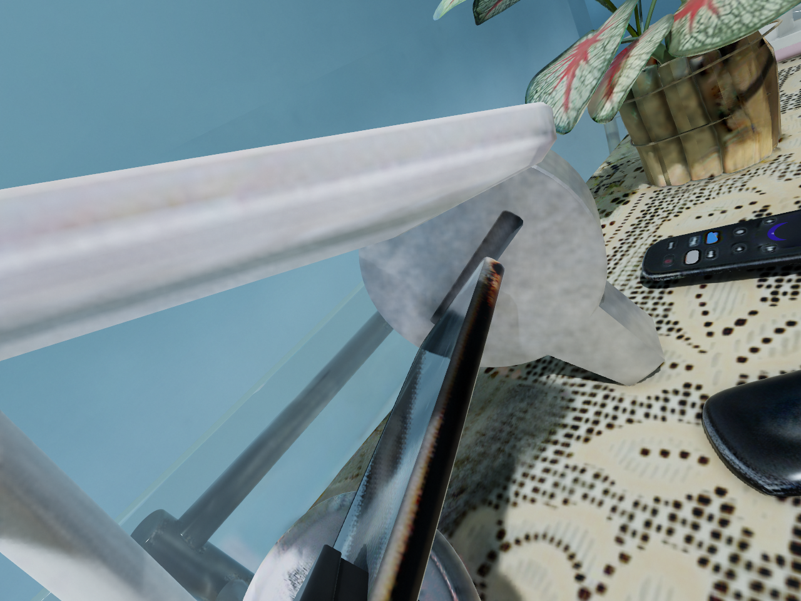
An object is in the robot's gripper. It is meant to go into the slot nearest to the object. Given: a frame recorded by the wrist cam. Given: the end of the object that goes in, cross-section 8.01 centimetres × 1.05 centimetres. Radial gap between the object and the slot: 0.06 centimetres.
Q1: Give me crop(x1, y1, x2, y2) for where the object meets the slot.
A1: crop(200, 100, 680, 580)
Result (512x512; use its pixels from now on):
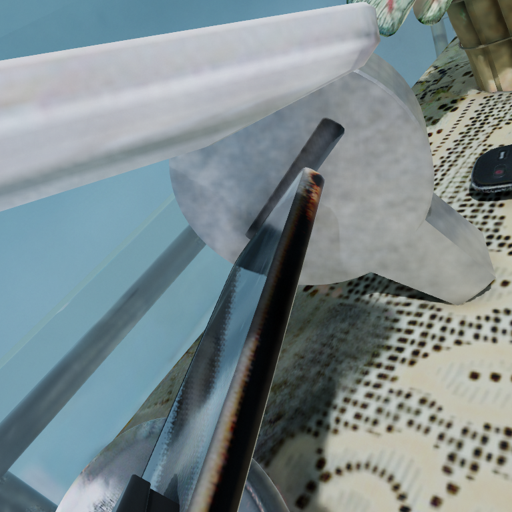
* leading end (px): (275, 221)
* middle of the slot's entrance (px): (289, 188)
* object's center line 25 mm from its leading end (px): (262, 256)
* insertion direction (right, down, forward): [0.29, -0.56, 0.78]
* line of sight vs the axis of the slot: 32°
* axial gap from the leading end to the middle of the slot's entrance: 14 mm
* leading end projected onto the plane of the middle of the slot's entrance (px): (280, 205)
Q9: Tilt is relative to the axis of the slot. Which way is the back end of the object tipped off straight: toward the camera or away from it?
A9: The back end is tipped away from the camera.
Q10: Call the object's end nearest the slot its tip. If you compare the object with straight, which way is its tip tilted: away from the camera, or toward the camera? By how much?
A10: Toward the camera, 4 degrees
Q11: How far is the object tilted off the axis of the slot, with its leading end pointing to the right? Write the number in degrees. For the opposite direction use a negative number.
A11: +2
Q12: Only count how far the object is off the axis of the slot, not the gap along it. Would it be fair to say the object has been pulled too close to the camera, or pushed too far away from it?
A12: pushed
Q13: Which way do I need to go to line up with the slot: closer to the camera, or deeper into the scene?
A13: Closer to the camera.
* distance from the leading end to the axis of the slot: 11 mm
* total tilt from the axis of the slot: 5°
